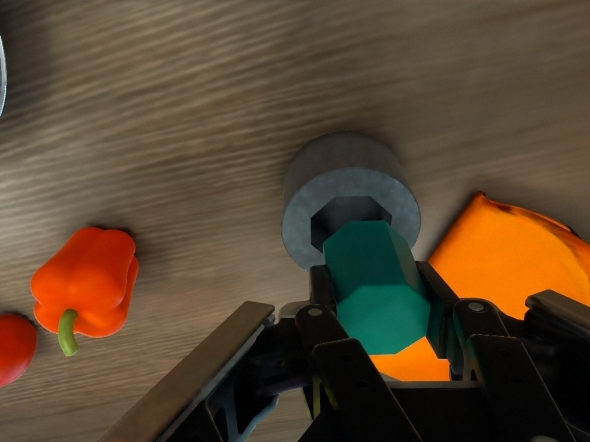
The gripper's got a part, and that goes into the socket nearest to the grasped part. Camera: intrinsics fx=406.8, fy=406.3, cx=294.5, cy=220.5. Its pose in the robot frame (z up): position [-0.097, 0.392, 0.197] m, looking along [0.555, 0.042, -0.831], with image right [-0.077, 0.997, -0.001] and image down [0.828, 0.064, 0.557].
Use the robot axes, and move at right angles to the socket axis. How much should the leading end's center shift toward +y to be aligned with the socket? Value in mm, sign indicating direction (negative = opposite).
-4.9
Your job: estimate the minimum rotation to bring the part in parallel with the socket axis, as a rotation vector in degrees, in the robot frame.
[0, 1, 0]
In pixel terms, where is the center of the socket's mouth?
(350, 230)
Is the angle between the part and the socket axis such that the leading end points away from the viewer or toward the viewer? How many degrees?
1° away
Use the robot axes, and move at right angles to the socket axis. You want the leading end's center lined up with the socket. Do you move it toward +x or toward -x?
-x
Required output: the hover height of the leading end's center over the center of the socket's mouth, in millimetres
13.7
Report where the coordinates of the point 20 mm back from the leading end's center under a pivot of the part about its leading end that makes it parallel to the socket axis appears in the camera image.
(370, 285)
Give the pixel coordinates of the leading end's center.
(363, 254)
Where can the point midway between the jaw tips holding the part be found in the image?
(368, 284)
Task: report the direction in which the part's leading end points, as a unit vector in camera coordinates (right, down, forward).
[-0.01, -0.54, 0.84]
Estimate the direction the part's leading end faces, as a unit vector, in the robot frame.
[0.02, 0.00, -1.00]
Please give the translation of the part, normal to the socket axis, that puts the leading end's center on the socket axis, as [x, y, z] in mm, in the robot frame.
[-3.2, -4.9, 0.0]
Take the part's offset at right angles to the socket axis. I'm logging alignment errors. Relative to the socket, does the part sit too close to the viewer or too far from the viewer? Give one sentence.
It sits too far from the viewer.
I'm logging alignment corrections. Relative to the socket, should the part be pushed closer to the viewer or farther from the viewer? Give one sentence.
It should be pushed closer to the viewer.
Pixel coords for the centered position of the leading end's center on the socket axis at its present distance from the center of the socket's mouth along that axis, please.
(354, 248)
